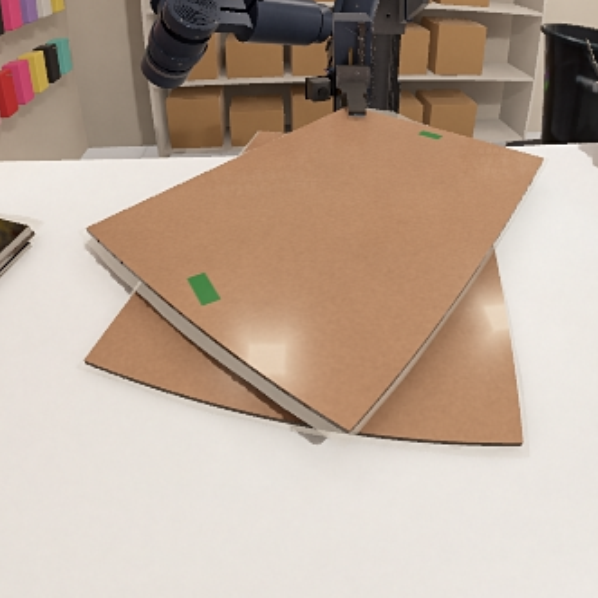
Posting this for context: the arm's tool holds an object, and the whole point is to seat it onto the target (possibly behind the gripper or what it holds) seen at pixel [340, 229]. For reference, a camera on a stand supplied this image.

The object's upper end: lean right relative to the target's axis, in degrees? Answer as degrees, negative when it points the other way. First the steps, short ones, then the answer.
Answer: Lower end at (354, 194)
10 mm back along its center line: (354, 182)
If it were straight, that would be at (355, 182)
The difference has a component of 0.2 px left
At about 1.47 px/mm, that's 0.2 / 1.47 = 0.1 mm
Its upper end leans asin(0.1 / 10) = 1° that way, so its lower end points right
=> -1
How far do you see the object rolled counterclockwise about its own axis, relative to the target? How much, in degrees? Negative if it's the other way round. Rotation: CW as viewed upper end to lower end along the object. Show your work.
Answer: Across its lower end, its midline runs from (249, 154) to (496, 247)
Matched to the target, that would run from (213, 180) to (503, 207)
So it's rolled about 27° clockwise
=> -27
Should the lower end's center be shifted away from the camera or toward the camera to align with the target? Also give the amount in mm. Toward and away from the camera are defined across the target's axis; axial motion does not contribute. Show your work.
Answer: Lower end at (354, 194), target at (340, 229)
Gap along the axis ≈ 11.7 mm
Pushed straight on, it lands at (353, 209)
Its miss has a component of 20.4 px away from the camera
Scale that way ≈ 0.83 px/mm
Offset = 20.4 / 0.83 = 24.6 mm
=> Toward, 24.6 mm
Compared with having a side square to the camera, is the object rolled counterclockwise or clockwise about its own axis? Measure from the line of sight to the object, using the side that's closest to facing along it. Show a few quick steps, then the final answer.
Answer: Across its lower end, its midline runs from (249, 154) to (496, 247)
Square to the camera, that would run from (208, 187) to (499, 199)
So it's rolled about 33° clockwise
=> Clockwise
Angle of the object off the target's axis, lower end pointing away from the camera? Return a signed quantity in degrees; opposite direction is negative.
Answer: -1
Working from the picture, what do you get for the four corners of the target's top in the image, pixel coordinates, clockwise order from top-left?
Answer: (259, 130), (471, 150), (524, 443), (82, 360)
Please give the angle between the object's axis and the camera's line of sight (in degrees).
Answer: 59°
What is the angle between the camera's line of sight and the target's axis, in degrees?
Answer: 54°
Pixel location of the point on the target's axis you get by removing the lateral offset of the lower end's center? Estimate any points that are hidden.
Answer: (341, 214)
